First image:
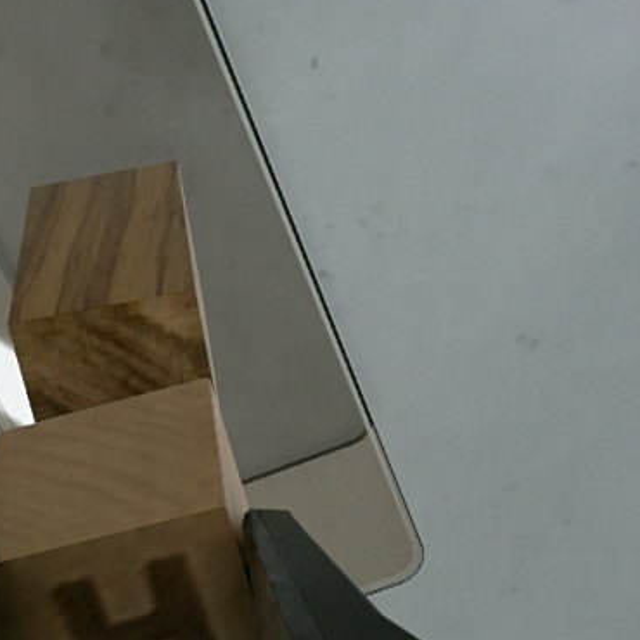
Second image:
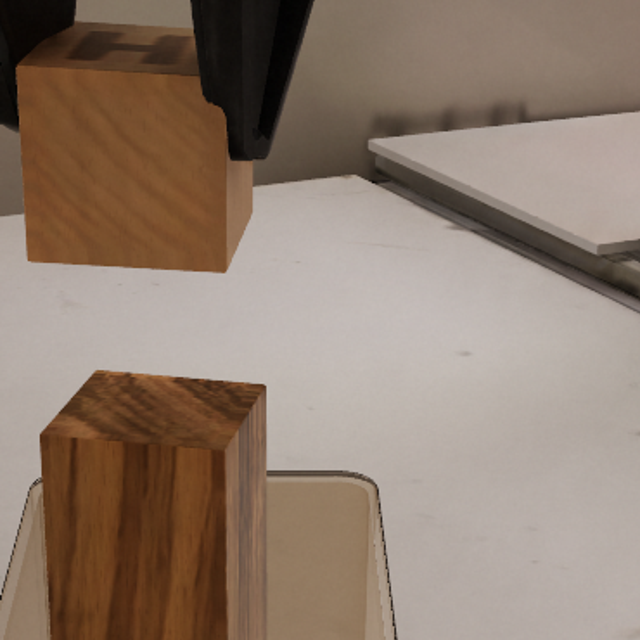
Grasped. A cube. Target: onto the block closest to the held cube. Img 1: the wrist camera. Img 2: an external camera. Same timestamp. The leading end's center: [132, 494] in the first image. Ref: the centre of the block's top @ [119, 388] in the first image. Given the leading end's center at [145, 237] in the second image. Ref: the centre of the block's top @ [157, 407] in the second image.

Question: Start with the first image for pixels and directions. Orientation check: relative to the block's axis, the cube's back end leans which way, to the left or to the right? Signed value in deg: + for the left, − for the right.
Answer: 1
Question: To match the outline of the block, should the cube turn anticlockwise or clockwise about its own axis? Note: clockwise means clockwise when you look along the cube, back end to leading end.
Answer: Clockwise
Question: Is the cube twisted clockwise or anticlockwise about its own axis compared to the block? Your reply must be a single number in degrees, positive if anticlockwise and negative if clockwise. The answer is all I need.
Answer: 6
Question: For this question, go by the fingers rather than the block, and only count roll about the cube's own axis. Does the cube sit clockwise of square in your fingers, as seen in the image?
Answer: No
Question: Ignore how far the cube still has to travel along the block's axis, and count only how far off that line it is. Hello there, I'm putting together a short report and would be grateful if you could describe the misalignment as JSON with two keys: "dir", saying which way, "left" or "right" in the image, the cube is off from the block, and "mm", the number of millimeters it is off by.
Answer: {"dir": "right", "mm": 1.5}
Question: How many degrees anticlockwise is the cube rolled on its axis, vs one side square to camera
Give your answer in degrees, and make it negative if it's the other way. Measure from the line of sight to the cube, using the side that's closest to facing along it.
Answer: 16
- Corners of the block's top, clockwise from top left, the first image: [4, 323], [196, 288], [227, 450], [49, 480]
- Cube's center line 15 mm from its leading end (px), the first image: [132, 561]
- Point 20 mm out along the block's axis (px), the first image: [120, 459]
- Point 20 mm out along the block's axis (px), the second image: [154, 288]
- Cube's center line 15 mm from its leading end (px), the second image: [142, 142]
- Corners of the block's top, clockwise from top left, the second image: [95, 367], [268, 383], [225, 450], [36, 433]
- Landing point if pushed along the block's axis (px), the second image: [149, 404]
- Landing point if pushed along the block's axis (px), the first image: [129, 391]
